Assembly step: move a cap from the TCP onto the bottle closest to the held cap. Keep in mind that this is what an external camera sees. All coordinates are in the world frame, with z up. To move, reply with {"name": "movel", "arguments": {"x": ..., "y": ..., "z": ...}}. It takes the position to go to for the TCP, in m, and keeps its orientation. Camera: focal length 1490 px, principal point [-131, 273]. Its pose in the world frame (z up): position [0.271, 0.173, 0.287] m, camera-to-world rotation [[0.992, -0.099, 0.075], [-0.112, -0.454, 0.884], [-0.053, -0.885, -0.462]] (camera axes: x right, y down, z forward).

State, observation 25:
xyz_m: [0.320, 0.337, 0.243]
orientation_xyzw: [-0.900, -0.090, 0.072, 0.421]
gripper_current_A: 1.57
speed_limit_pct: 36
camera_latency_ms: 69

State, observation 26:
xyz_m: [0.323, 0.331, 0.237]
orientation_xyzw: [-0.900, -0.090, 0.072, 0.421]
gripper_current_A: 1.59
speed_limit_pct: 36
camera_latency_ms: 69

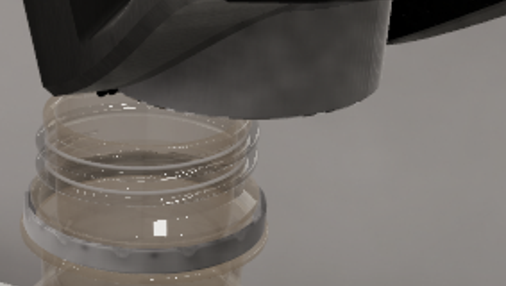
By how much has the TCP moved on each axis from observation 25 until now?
[0.003, -0.006, -0.006]
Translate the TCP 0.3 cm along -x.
{"name": "movel", "arguments": {"x": 0.320, "y": 0.331, "z": 0.237}}
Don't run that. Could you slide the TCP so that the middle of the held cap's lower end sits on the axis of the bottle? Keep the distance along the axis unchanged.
{"name": "movel", "arguments": {"x": 0.317, "y": 0.346, "z": 0.237}}
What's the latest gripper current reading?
1.59 A
